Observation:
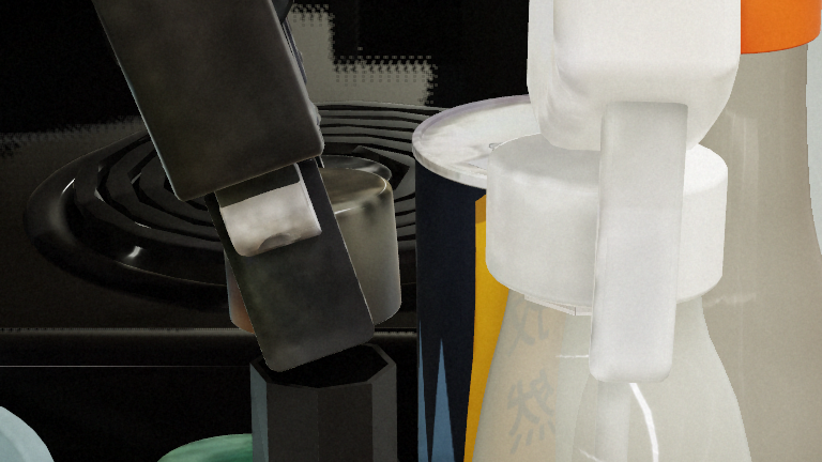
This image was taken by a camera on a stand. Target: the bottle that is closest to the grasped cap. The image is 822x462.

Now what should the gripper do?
Tilt the grasped cap's back end 3° right, pivoting on its leading end. Shift the grasped cap 8.0 mm toward the camera. Then guide it straight on.
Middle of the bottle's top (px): (322, 363)
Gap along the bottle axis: 7.9 mm
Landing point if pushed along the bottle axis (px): (316, 348)
